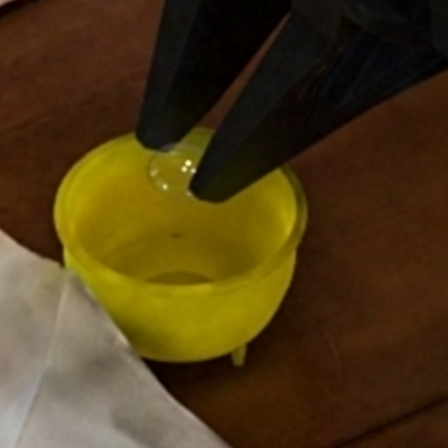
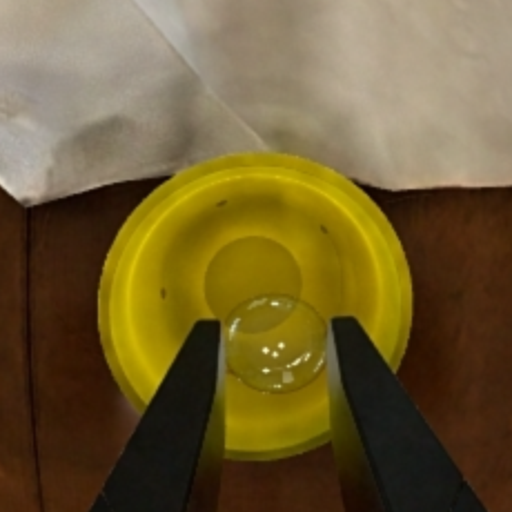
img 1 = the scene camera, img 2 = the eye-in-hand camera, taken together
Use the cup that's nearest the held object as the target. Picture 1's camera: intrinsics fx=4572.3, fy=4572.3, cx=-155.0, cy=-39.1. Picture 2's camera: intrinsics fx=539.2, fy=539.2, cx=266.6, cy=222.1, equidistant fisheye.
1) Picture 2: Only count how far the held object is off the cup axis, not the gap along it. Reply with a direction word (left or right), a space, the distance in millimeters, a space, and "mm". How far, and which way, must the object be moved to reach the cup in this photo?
left 3 mm
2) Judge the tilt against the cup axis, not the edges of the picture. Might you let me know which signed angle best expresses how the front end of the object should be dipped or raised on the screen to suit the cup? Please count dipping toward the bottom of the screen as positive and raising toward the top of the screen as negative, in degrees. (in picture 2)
+9.7°
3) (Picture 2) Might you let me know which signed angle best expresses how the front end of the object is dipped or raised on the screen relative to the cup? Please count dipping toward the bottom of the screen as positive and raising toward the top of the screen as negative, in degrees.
-9.7°
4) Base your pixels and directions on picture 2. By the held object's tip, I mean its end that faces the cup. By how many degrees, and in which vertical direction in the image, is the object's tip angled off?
9.7° up
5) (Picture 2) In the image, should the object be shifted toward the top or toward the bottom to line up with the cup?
Toward the top
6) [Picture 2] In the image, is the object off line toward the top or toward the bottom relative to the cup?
Toward the bottom
